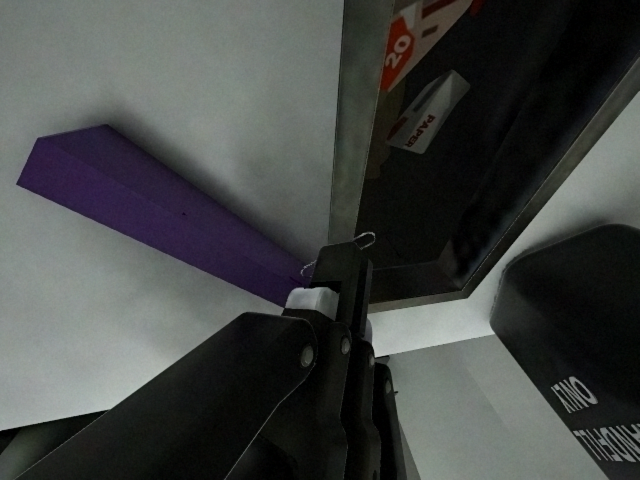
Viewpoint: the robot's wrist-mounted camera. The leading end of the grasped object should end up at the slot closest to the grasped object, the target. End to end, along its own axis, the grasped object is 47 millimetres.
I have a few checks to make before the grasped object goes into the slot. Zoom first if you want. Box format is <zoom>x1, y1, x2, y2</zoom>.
<zoom>250, 220, 350, 320</zoom>
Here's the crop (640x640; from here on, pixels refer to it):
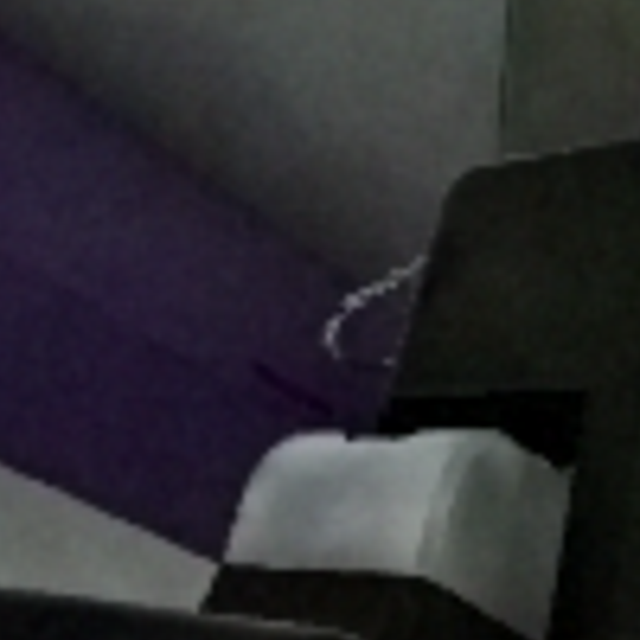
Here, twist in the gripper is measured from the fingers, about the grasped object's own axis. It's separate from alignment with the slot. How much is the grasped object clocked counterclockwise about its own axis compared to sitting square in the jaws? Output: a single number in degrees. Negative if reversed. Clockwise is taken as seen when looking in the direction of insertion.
-5
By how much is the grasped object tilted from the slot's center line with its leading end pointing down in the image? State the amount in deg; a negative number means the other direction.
-6
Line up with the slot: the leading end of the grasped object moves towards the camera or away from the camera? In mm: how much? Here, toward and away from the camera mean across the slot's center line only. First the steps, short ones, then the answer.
Leading end at [334, 358], slot at [296, 393]
Gap along the axis ≈ 6.4 mm
Pushed straight in, it lands at [282, 395]
Its miss has a component of 12.6 px towards the camera
Scale that way ≈ 5.49 px/mm
Offset = 12.6 / 5.49 = 2.3 mm
Answer: away, 2.3 mm
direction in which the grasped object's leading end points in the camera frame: [-0.83, 0.49, 0.28]
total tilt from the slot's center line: 6°
